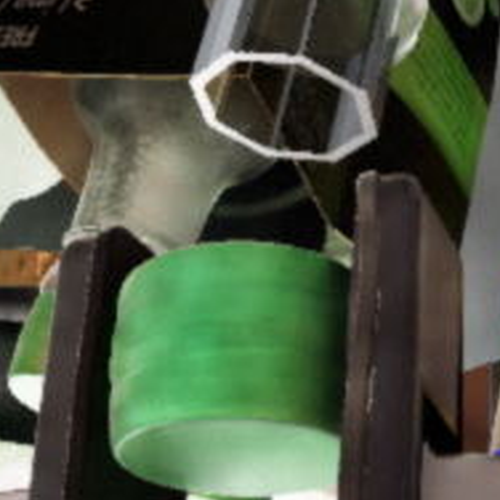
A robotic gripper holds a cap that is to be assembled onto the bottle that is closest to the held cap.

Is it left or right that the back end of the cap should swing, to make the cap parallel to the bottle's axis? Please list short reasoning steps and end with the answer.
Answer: Leading end at (247, 293)
10 mm back along its center line: (244, 386)
If it were straight, that would be at (223, 384)
The difference has a component of 21.0 px right
At about 10.23 px/mm, that's 21.0 / 10.23 = 2.1 mm
Its back end leans asin(2.1 / 10) = 12° that way, so its leading end points left
Answer: left

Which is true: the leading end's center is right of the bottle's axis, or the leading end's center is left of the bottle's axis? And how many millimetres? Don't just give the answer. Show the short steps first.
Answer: Leading end at (247, 293), bottle at (283, 109)
Gap along the axis ≈ 22.1 mm
Pushed straight on, it lands at (294, 116)
Its miss has a component of 12.6 px right
Scale that way ≈ 9.16 px/mm
Offset = 12.6 / 9.16 = 1.4 mm
Answer: 1.4 mm right
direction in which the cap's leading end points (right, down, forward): [0.02, -0.87, 0.50]
